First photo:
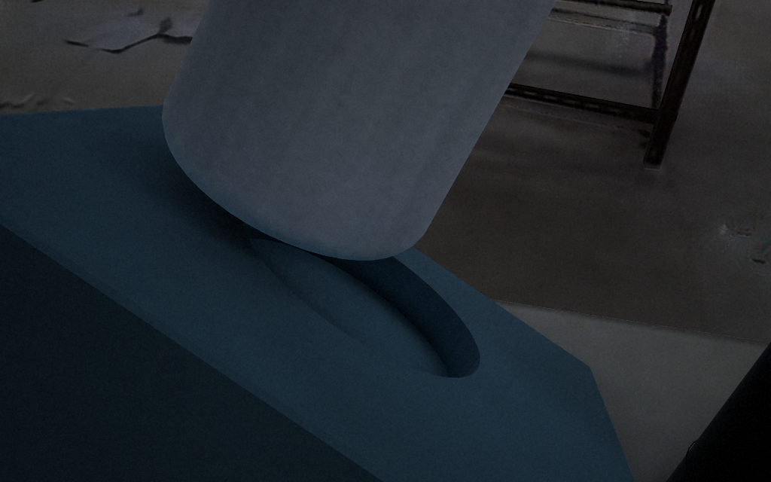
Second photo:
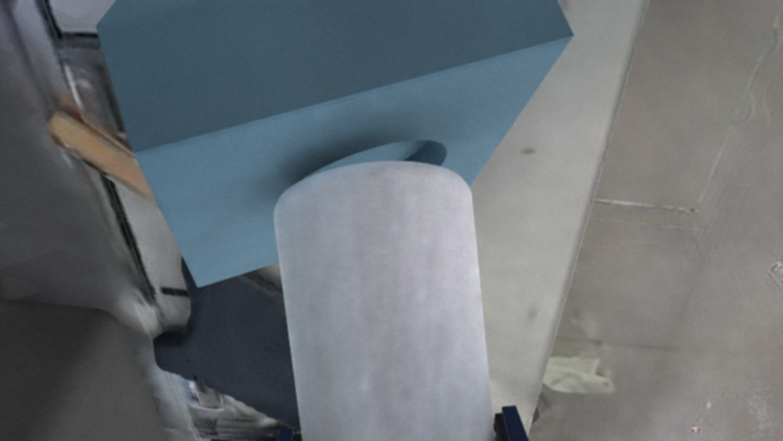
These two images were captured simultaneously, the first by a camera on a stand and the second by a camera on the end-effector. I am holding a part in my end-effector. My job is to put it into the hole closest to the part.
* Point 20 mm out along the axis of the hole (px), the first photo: (419,204)
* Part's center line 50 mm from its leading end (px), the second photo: (391,372)
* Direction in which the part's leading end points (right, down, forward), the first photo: [-0.47, 0.74, 0.48]
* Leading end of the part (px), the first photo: (295,174)
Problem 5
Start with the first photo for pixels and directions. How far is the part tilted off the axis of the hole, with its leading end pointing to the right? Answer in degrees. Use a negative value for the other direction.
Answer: 3
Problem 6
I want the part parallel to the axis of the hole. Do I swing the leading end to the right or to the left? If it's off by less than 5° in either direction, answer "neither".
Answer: neither
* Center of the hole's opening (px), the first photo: (366,282)
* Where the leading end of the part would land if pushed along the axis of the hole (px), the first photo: (265,221)
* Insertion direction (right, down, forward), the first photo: [-0.55, 0.80, 0.25]
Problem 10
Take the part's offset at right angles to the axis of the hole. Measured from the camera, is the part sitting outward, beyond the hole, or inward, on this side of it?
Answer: Inward
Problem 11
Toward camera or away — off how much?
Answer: 2.4 mm toward the camera.
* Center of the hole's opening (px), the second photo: (362,184)
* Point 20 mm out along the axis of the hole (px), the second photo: (383,241)
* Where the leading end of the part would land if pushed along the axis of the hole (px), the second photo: (358,158)
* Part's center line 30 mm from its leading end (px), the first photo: (363,42)
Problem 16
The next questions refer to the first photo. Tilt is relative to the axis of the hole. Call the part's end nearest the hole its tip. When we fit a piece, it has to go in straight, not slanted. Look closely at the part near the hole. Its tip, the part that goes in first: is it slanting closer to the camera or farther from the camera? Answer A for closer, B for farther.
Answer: B
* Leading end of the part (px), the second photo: (371,195)
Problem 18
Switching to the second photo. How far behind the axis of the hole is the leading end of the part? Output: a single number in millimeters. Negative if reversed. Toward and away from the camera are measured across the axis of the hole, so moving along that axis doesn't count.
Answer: -24.3
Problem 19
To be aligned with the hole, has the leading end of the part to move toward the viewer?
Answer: No
